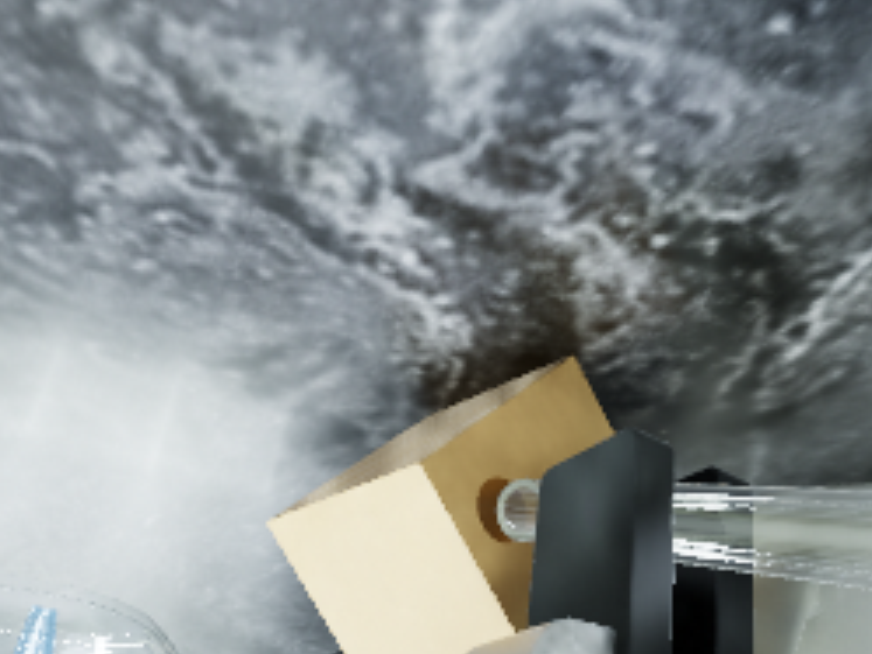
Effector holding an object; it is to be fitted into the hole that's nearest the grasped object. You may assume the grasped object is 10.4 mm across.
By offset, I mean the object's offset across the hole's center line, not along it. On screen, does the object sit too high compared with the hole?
No
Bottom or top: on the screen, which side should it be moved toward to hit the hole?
top
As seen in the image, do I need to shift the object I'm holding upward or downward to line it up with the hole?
upward
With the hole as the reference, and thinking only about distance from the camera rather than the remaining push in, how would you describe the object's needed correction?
Closer to the camera
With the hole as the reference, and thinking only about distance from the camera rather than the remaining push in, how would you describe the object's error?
Further from the camera than the target
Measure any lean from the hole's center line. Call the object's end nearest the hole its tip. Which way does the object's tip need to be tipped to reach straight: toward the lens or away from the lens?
Toward the lens, by 17.1°.
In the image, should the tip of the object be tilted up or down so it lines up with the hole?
down
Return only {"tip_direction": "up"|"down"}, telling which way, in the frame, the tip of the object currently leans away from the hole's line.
{"tip_direction": "up"}
